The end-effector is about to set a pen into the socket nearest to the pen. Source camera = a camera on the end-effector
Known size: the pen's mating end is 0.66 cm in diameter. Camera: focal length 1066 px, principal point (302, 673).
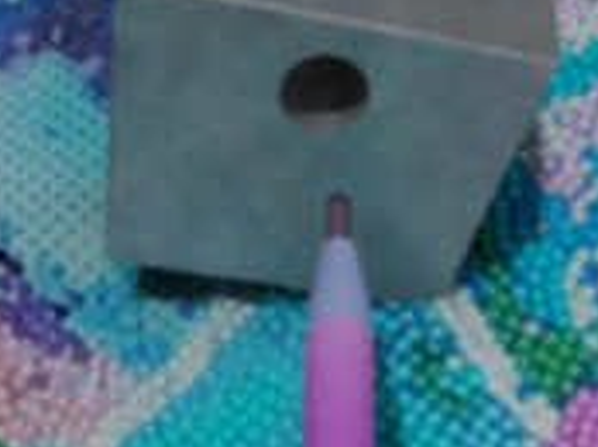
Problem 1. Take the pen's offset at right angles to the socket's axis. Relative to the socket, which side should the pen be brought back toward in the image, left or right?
Left

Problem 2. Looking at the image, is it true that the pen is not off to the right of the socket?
No

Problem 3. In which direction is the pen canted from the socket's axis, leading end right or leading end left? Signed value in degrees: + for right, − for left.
0

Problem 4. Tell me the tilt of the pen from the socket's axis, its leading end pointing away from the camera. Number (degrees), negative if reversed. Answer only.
-5

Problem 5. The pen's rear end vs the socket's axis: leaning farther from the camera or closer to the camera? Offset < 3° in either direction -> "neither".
farther

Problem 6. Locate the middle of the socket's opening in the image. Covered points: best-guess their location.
(324, 94)

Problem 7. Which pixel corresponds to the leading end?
(338, 199)

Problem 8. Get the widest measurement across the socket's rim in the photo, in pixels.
90 px

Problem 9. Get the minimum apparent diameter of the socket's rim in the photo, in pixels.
76 px

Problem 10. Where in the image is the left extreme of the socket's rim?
(279, 95)

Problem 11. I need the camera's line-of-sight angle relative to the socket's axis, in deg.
42°

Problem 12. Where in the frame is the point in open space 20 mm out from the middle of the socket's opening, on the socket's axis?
(323, 237)

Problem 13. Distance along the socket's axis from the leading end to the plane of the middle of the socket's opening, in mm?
15.1 mm

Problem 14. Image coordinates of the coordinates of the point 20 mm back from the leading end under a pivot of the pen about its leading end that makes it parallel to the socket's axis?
(338, 355)

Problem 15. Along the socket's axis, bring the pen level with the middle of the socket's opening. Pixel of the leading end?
(338, 93)
